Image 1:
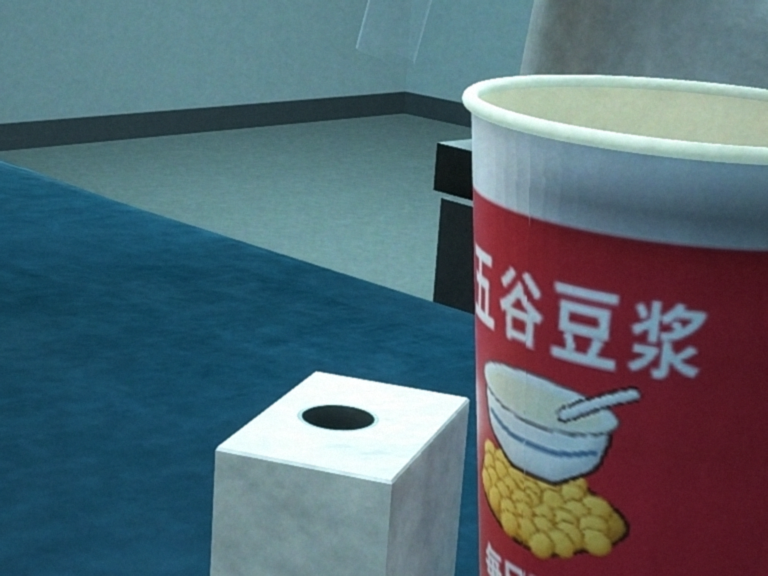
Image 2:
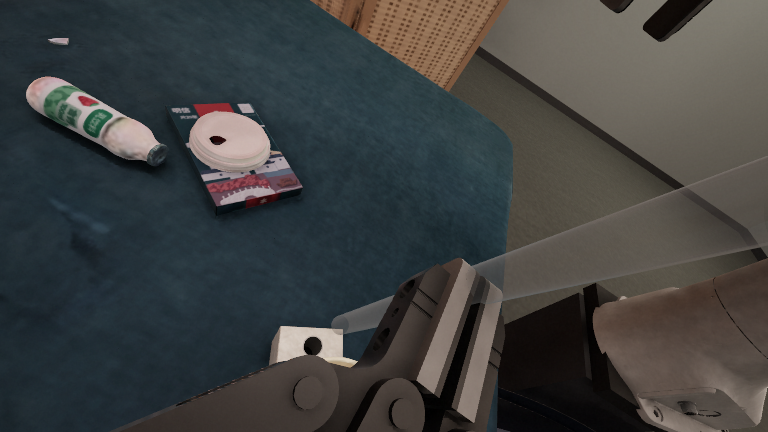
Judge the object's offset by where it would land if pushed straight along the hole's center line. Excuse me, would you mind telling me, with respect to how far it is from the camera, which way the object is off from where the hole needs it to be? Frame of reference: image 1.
Too near the camera
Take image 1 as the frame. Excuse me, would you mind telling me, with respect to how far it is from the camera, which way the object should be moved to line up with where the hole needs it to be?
Farther from the camera
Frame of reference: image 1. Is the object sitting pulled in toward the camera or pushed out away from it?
Pulled in toward the camera, 2.0 mm.
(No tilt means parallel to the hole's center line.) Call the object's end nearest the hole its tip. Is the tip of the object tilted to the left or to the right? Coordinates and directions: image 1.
The tip is tilted to the left.
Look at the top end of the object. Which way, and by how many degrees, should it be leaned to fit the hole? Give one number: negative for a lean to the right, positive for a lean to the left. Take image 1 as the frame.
+11°
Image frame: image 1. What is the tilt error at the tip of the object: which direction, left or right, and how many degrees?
Left, 11°
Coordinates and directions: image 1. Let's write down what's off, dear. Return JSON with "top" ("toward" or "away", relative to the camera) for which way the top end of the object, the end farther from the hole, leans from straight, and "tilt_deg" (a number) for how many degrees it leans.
{"top": "toward", "tilt_deg": 2}
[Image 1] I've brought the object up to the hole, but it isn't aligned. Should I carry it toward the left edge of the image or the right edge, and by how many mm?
The left edge, 4.4 mm
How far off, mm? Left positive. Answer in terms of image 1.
-4.4 mm
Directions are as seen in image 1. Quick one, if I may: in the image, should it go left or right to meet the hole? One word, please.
left
